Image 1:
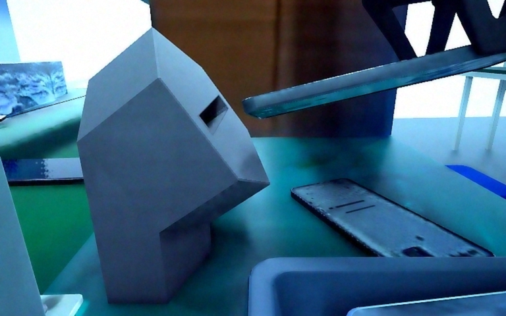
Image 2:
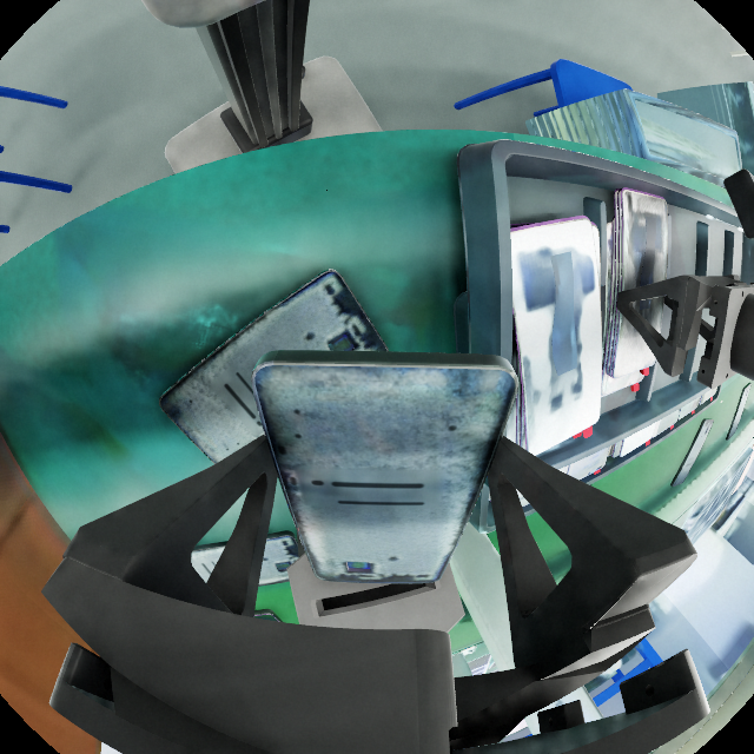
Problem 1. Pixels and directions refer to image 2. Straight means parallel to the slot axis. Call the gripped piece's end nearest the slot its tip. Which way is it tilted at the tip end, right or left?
right
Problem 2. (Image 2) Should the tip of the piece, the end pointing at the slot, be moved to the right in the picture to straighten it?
No
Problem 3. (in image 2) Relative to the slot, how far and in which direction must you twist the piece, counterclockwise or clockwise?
Twist it 16.0° counterclockwise.
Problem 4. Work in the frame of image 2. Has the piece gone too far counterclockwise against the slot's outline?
No
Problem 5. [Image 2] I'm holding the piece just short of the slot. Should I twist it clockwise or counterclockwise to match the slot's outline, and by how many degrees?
Counterclockwise, 16.0 degrees.
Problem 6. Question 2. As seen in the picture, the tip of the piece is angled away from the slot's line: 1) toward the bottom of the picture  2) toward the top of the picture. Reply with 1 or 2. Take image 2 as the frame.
1
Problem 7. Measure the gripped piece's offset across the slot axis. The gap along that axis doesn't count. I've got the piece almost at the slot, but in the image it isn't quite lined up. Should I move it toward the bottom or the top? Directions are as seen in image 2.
bottom
